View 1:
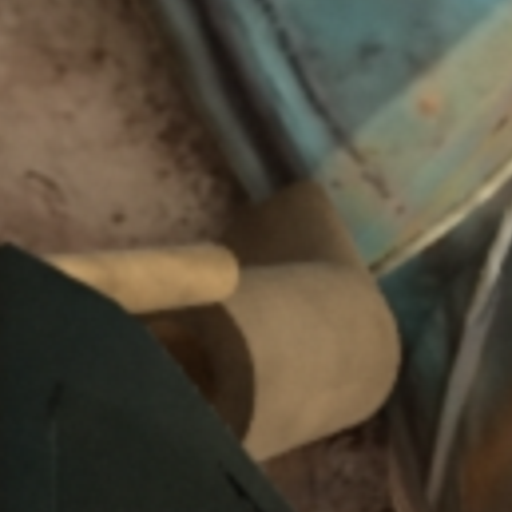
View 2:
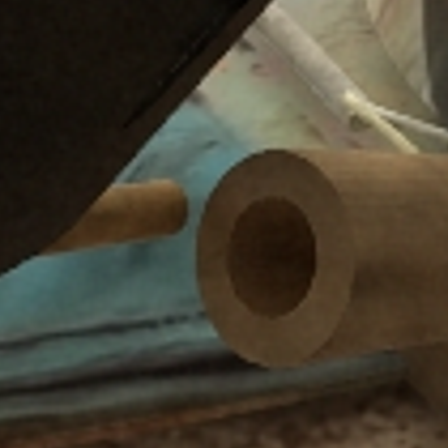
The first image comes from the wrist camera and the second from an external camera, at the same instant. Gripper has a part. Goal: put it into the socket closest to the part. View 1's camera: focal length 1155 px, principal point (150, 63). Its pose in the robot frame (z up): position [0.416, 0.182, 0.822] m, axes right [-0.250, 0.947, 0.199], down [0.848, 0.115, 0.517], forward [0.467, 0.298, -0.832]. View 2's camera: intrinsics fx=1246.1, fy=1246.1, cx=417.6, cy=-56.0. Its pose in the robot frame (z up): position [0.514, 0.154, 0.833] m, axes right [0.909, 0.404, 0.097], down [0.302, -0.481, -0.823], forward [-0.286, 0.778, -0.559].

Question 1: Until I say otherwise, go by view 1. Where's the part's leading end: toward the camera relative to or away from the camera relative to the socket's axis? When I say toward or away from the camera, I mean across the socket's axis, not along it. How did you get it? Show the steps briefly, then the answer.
View 1: leading end at (215, 272), socket at (166, 379)
View 2: leading end at (168, 207), socket at (270, 256)
Let g be the gap along the axis, d the offset away from view 1's camera, and s the offset downward in view 1
s ≈ -7.8 mm
In view 1 it looks -5.6 mm out along the axis: 0.55 g + 0.83 d + 0.06 s = -5.6
In view 2 it looks 8.4 mm out along the axis: 0.66 g - 0.24 d - 0.71 s = 8.4
Solving: g = 1.7 mm, d = -7.3 mm
So: toward

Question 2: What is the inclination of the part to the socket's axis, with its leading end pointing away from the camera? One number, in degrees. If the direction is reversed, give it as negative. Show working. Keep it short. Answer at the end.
If it were straight, the part would be seen about 30° from end-on
It's seen about 36° from end-on
Its tail end leans 36 - 30 = 6° away from the camera, so its leading end points toward the camera
So: -6

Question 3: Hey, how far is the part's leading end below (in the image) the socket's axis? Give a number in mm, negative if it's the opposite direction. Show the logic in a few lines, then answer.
Leading end at (215, 272), socket at (166, 379)
Gap along the axis ≈ 1.6 mm
Pushed straight in, it lands at (225, 271)
Its miss has a component of 97.3 px up in the image
Scale that way ≈ 12.47 px/mm
Offset = 97.3 / 12.47 = 7.8 mm
So: -7.8

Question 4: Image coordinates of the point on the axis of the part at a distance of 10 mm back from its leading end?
(136, 281)

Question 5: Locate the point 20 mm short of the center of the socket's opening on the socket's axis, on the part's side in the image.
(9, 415)

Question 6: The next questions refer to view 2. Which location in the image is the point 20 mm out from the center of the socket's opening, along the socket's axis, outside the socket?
(72, 269)

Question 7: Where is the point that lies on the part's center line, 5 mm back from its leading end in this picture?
(124, 213)

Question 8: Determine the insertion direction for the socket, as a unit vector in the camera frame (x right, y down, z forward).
[0.57, 0.16, 0.81]

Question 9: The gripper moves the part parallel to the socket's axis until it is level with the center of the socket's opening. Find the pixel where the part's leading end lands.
(182, 207)
